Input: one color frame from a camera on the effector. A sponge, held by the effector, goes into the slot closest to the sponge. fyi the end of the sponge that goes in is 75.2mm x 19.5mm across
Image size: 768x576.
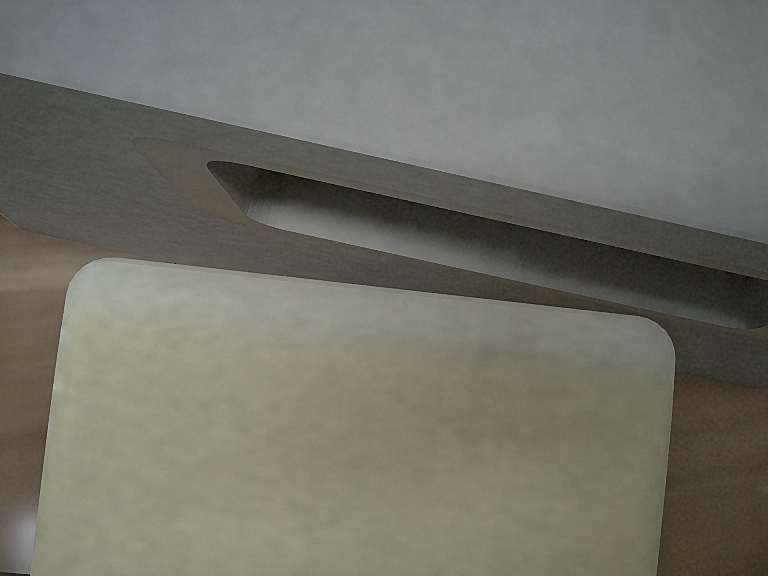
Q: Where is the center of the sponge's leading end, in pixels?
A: [392, 289]
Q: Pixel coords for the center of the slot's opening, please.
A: [508, 253]
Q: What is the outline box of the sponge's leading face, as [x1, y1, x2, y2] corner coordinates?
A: [92, 252, 665, 319]
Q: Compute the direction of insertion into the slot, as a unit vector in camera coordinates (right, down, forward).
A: [0.20, -0.95, 0.25]
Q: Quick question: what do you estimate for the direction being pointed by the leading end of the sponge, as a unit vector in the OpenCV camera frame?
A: [0.11, -0.99, 0.05]
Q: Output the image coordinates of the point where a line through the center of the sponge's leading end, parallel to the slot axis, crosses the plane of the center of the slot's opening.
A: [404, 232]
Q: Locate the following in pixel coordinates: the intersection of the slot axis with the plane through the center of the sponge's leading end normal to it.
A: [498, 311]
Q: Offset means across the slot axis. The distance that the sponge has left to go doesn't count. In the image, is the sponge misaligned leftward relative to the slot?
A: Yes
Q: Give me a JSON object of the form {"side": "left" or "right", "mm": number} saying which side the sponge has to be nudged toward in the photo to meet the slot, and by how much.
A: {"side": "right", "mm": 14}
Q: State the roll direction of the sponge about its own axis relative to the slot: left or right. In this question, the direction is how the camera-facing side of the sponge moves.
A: right
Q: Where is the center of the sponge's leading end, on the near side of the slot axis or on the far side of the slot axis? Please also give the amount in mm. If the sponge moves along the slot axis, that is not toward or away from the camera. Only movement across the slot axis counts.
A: 1 mm to the near side
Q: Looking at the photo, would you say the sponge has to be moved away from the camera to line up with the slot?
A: Yes
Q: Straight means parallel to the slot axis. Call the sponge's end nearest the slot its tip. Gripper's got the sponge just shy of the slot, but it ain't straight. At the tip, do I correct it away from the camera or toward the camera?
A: Away
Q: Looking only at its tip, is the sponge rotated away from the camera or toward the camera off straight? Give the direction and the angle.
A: Toward the camera, 12°
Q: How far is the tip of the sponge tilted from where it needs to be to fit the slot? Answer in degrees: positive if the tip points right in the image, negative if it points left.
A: -5°
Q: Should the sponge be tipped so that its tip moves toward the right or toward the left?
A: Its tip should move toward the right.
